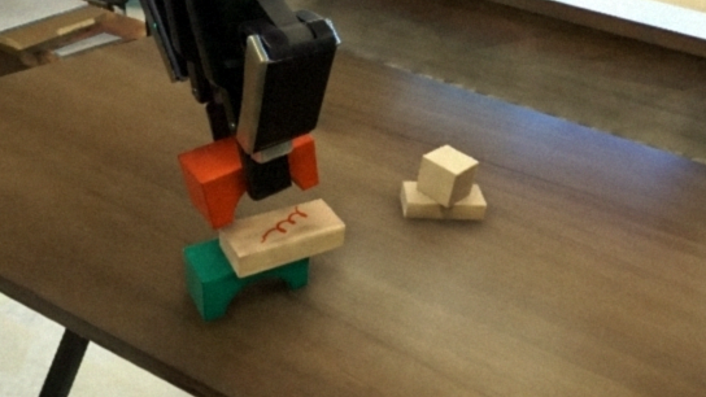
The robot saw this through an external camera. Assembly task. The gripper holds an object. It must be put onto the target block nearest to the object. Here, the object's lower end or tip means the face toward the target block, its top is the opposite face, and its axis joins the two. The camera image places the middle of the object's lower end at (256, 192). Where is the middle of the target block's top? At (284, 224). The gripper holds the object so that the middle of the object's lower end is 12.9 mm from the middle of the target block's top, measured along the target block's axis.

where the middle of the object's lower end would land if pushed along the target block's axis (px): (256, 212)
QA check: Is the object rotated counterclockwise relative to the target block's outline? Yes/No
Yes
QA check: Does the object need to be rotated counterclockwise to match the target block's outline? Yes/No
No
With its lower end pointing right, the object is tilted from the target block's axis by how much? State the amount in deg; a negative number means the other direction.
9
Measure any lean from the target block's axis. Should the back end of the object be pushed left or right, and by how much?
Right, 9°
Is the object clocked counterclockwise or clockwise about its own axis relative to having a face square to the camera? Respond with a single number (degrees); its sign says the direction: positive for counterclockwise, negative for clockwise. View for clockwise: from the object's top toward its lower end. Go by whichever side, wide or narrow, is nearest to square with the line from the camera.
20
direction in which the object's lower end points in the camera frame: [-0.02, 0.80, 0.60]
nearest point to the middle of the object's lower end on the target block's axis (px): (284, 205)
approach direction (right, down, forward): [-0.16, 0.84, 0.52]
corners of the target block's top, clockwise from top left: (217, 223), (321, 197), (346, 225), (238, 257)
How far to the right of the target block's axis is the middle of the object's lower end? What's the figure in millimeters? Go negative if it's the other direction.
-14.5
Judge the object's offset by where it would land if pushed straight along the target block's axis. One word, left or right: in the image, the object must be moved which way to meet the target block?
right
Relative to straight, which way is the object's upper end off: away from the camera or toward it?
Its upper end is off toward the camera.
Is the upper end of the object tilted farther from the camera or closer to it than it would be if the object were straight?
closer
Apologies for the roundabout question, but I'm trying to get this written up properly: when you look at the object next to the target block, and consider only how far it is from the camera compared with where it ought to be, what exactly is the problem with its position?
It's too far from the camera
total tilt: 10°
